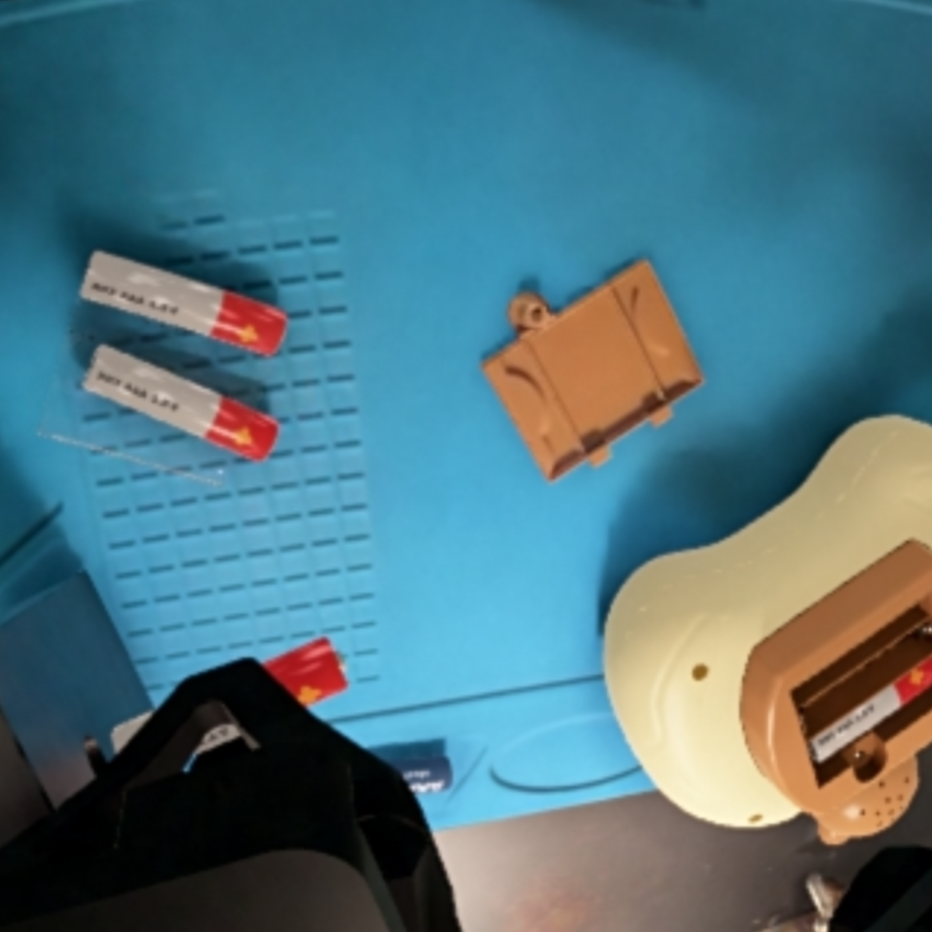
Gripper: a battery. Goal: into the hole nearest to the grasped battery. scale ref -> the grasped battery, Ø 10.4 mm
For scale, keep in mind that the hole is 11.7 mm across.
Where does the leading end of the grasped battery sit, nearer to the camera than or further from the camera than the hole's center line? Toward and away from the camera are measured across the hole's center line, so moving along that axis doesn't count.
Further

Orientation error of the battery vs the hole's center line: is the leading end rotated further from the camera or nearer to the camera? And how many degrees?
1 deg nearer

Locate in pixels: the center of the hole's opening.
(99, 765)

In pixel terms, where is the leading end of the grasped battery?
(123, 754)

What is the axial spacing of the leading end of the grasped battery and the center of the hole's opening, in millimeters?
3

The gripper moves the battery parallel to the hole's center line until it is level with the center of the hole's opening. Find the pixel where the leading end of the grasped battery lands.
(108, 761)
